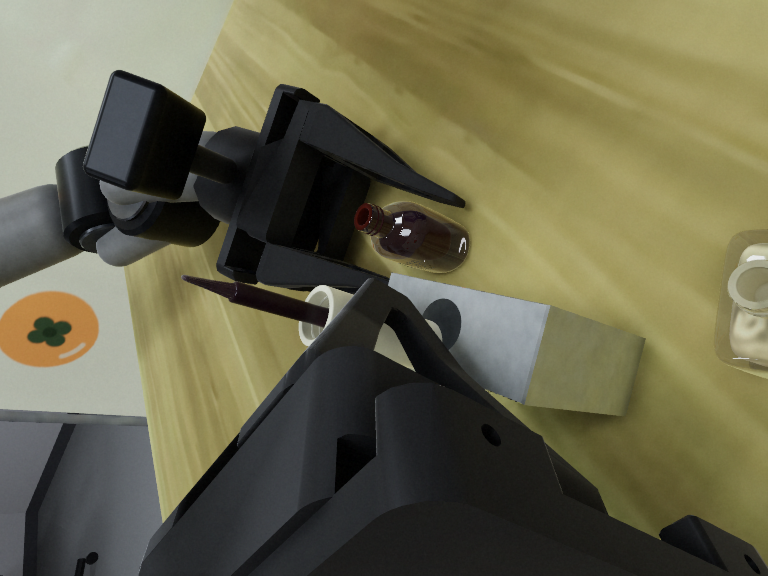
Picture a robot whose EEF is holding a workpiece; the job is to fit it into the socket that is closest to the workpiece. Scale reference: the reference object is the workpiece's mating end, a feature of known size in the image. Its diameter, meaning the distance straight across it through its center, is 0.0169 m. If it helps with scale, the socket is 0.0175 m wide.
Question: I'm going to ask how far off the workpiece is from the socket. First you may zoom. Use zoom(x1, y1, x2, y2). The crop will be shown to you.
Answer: zoom(230, 230, 460, 460)
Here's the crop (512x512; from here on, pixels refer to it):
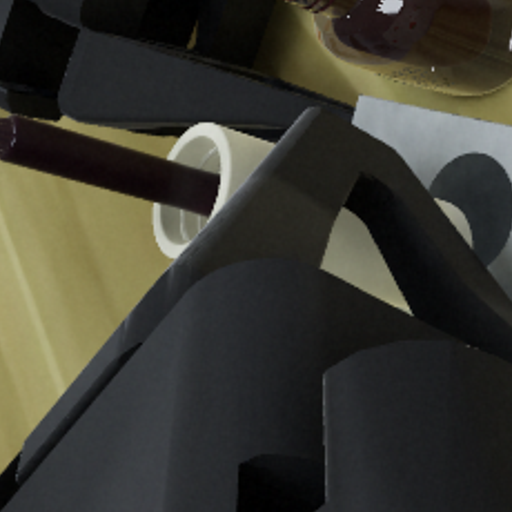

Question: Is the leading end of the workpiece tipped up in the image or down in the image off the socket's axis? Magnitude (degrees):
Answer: 3° down

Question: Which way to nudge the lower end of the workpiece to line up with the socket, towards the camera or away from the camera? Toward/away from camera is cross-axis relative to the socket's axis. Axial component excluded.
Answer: towards

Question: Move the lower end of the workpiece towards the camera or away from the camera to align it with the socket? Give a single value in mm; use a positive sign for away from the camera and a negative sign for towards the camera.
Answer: -3

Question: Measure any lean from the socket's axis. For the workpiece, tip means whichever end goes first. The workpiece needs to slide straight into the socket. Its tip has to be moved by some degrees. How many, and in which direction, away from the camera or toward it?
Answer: 4 degrees, away from the camera.

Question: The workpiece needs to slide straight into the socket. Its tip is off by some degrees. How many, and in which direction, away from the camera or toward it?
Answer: 4 degrees, toward the camera.

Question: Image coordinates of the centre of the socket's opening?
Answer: [466, 213]

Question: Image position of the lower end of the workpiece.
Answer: [433, 256]

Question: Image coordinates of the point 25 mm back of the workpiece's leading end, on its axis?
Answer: [292, 218]

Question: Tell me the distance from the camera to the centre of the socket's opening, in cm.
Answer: 16.2 cm

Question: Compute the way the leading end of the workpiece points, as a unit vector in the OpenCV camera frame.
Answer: [0.77, 0.26, 0.58]

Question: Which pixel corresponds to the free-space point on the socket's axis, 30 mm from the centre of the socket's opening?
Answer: [303, 174]

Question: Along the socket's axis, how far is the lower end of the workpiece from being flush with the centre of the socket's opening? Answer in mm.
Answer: 2 mm

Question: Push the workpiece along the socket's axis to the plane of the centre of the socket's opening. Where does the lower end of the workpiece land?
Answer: [441, 258]
